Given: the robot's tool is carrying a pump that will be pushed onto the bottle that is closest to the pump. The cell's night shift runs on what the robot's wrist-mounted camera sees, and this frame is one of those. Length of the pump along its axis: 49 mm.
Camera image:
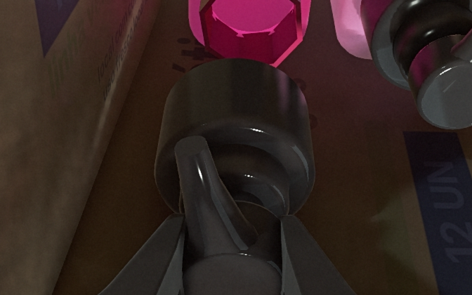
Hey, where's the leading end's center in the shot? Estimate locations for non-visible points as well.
(236, 119)
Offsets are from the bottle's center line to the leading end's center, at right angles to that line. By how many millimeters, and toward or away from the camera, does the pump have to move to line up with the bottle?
8.0 mm toward the camera.
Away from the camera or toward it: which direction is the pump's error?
Away from the camera.
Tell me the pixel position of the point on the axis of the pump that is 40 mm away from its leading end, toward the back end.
(233, 247)
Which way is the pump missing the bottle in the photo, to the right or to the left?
It's missing it to the left.
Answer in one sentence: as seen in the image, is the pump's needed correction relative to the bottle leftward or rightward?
Its needed correction is rightward.
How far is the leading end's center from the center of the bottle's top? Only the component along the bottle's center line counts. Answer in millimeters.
32.1 mm
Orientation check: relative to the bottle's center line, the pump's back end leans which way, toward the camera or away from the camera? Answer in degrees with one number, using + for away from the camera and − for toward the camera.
2
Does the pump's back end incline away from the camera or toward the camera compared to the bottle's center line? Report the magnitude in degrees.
away, 2°
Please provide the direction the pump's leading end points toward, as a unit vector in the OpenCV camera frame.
[0.00, -0.68, 0.73]
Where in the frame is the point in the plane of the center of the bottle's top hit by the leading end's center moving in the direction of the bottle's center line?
(238, 51)
